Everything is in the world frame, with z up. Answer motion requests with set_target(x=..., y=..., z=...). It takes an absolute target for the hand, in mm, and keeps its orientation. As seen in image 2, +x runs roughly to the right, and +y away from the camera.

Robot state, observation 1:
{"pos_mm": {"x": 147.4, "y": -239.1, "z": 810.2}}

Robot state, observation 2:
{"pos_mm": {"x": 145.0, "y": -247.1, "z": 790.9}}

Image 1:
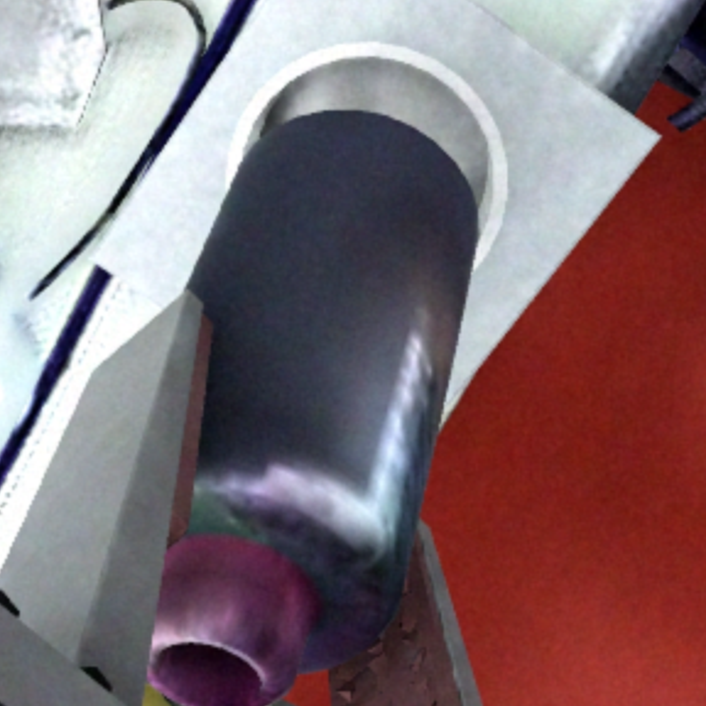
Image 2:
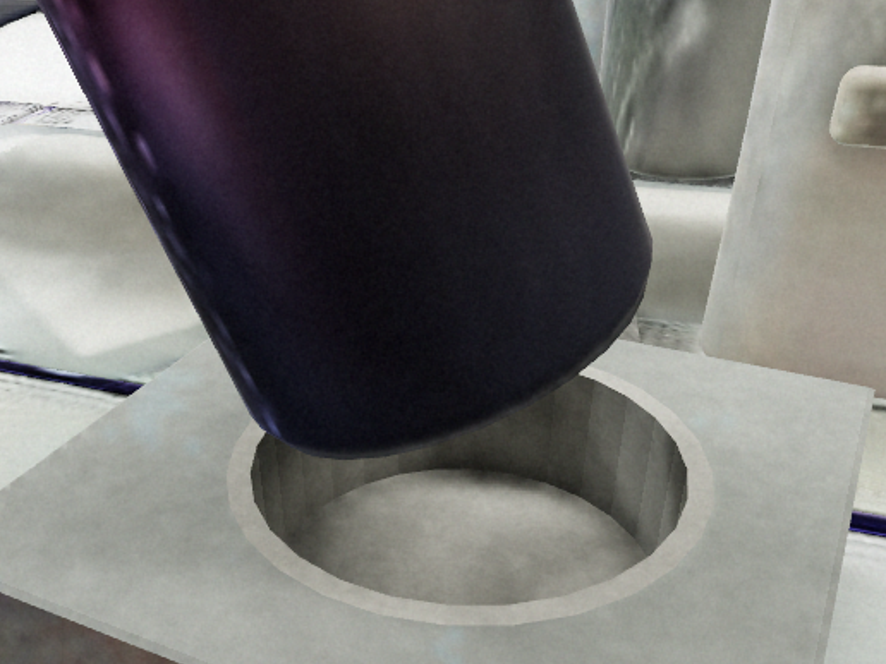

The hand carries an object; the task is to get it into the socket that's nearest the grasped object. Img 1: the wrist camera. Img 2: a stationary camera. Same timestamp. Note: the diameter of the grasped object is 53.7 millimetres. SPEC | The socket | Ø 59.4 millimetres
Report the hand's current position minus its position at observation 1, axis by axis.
{"x": -2.4, "y": -8.0, "z": -19.3}
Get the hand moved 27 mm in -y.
set_target(x=145.0, y=-274.1, z=790.9)
